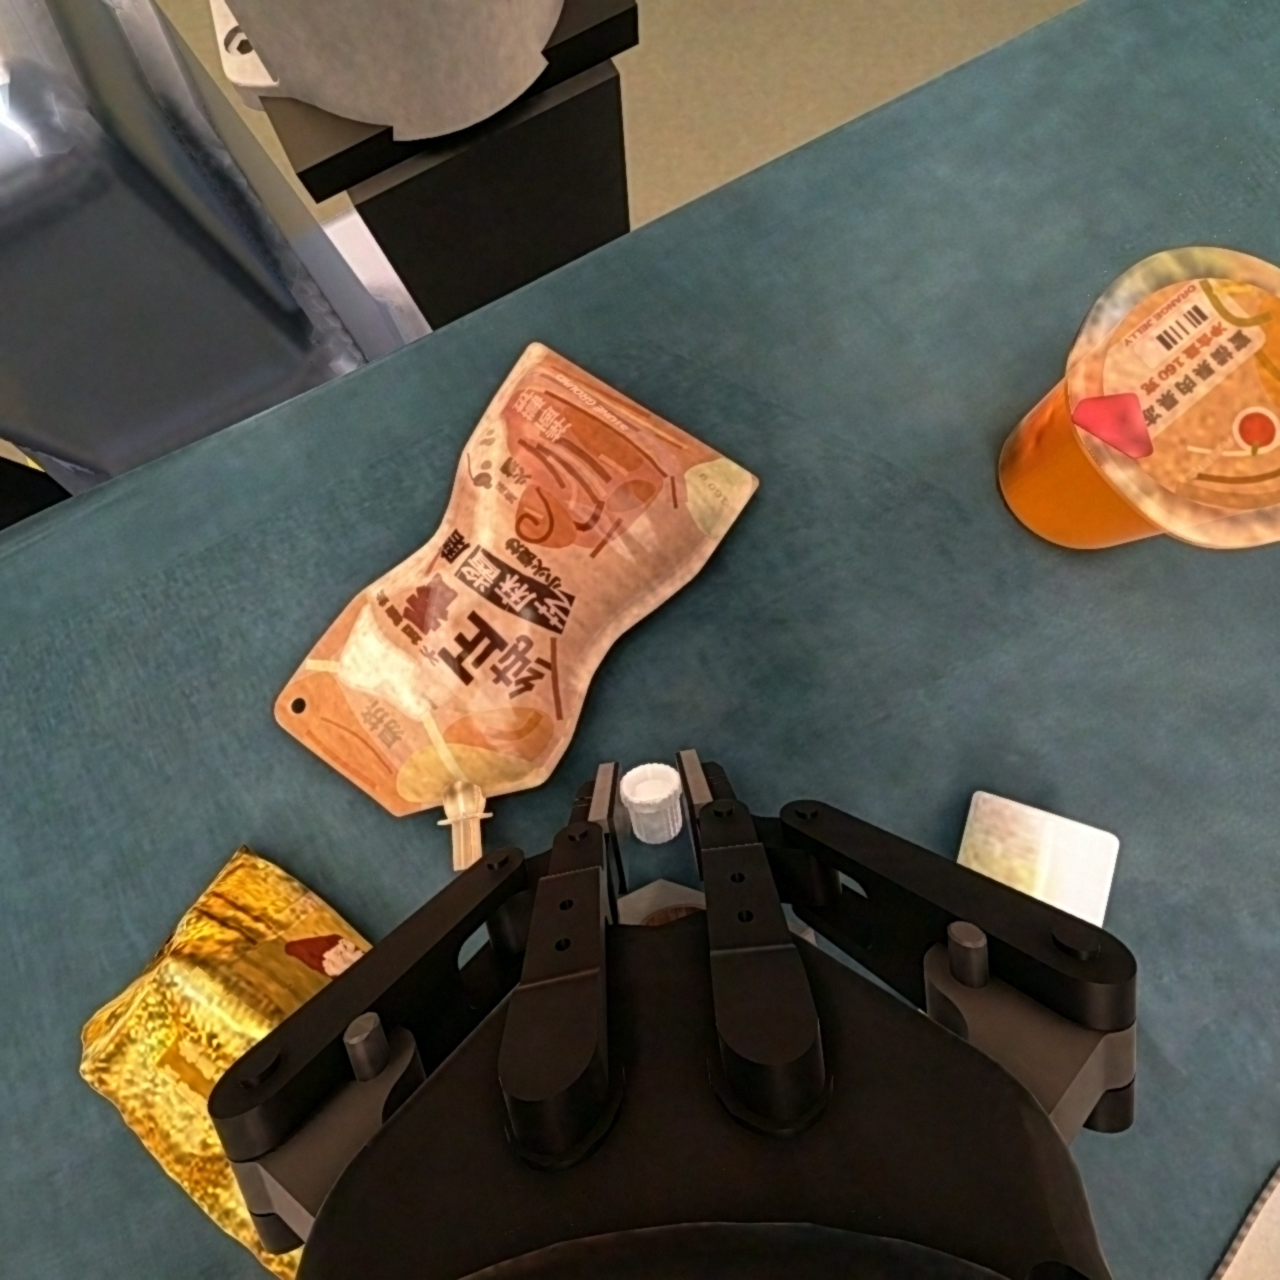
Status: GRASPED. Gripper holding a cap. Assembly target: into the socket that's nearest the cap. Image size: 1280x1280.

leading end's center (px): (657,826)
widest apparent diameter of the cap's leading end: 50 px
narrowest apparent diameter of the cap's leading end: 35 px
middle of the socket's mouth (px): (677,923)
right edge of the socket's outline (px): (711,916)
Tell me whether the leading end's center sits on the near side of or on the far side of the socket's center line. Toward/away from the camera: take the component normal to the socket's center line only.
far side
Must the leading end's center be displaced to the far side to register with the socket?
no
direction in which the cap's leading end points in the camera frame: [0.16, 0.92, 0.35]
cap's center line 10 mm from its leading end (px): (653,801)
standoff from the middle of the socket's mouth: 28 mm
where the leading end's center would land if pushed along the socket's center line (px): (675,918)
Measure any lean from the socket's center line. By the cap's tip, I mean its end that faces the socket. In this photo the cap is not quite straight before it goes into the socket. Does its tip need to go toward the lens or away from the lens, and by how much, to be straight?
Toward the lens, 27°
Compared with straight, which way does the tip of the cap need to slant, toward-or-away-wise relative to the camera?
Toward the camera
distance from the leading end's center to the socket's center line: 3 mm
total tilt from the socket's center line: 27°
